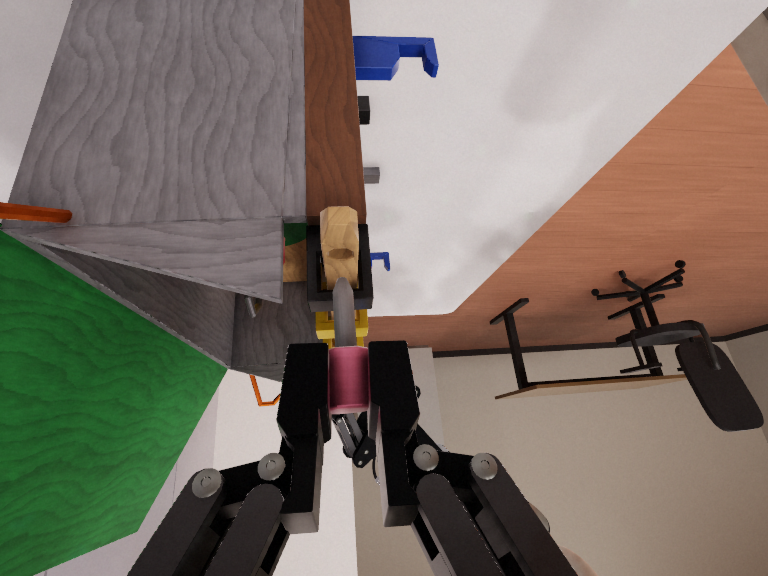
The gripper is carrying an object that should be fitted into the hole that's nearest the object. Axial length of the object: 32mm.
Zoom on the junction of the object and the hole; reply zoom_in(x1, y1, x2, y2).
zoom_in(230, 200, 450, 420)
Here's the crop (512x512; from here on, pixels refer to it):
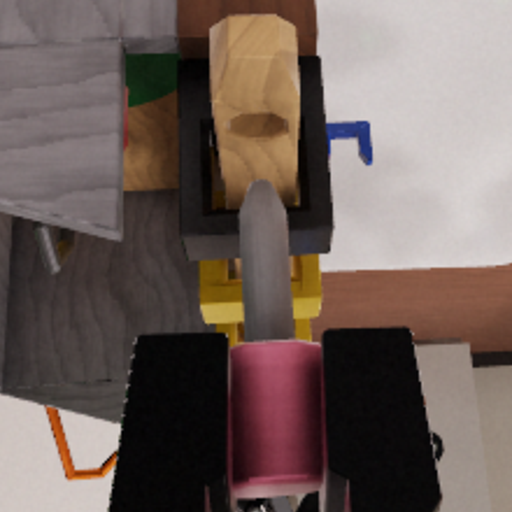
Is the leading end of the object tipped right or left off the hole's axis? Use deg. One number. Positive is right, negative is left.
-0.5
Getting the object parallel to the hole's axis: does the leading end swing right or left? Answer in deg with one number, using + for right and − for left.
0.5
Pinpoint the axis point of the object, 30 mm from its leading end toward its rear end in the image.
(277, 468)
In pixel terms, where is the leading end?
(260, 181)
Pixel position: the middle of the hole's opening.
(257, 127)
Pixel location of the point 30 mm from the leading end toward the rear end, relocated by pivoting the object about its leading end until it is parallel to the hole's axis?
(274, 469)
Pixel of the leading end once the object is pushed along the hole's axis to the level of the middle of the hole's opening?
(258, 137)
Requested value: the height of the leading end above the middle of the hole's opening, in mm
5 mm
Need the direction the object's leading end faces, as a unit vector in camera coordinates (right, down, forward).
[-0.09, -0.92, 0.38]
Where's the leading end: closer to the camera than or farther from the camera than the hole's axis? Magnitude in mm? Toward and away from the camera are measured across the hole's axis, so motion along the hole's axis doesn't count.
Farther, 2 mm
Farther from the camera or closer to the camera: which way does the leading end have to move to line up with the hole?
Closer
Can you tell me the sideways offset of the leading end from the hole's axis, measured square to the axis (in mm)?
2 mm
